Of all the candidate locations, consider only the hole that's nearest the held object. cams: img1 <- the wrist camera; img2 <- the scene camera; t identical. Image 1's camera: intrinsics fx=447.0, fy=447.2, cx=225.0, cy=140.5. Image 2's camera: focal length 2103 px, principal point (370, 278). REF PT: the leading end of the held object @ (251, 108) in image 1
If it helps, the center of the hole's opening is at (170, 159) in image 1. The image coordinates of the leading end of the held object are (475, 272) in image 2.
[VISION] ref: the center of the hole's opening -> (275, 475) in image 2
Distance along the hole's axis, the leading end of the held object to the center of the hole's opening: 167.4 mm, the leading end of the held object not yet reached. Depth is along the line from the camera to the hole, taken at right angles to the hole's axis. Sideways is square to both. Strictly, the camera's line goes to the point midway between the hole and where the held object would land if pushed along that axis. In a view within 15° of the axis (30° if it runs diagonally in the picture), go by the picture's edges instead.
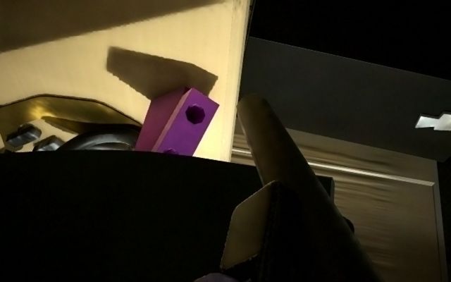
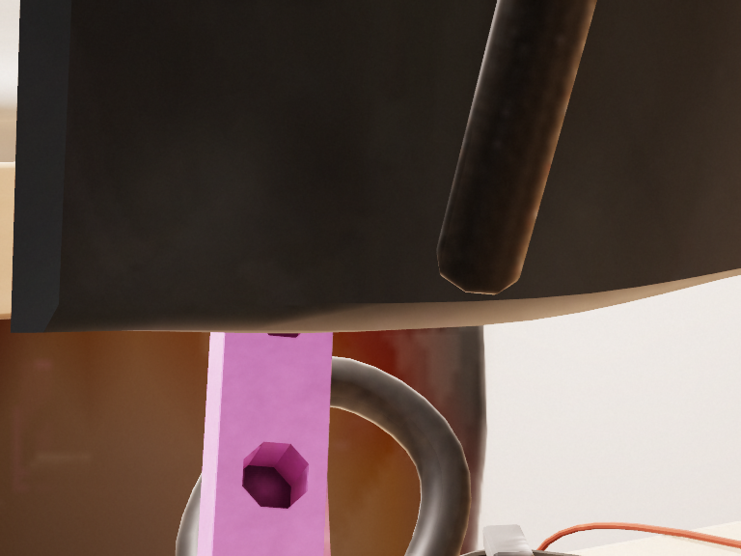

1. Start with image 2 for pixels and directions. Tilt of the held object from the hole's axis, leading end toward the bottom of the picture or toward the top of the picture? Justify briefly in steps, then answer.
Leading end at (475, 272)
50 mm back along its center line: (540, 23)
If it were straight, that would be at (558, 170)
The difference has a component of 167.2 px toward the top of the picture
At about 6.11 px/mm, that's 167.2 / 6.11 = 27.4 mm
Its rear end leans asin(27.4 / 50) = 33° that way, so its leading end points toward the bottom of the picture
So: down
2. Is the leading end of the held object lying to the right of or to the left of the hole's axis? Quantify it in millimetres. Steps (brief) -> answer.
Leading end at (475, 272), hole at (275, 475)
Gap along the axis ≈ 167.4 mm
Pushed straight in, it lands at (307, 477)
Its miss has a component of 32.3 px to the right
Scale that way ≈ 4.05 px/mm
Offset = 32.3 / 4.05 = 8.0 mm
So: 8.0 mm right
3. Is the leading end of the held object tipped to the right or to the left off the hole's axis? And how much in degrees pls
0°
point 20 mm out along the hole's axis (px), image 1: (177, 156)
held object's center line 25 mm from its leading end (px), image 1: (260, 125)
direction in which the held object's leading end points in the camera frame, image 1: [-0.08, -0.34, 0.94]
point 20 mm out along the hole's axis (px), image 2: (289, 457)
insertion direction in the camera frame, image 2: [-0.20, 0.30, 0.93]
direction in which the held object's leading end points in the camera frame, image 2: [-0.17, 0.77, 0.61]
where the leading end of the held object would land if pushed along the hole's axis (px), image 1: (162, 153)
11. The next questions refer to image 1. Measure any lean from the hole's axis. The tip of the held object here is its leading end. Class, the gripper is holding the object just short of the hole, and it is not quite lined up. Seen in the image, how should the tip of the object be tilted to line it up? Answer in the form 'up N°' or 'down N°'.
down 19°
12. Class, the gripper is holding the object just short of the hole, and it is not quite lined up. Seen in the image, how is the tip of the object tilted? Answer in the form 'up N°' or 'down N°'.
up 19°
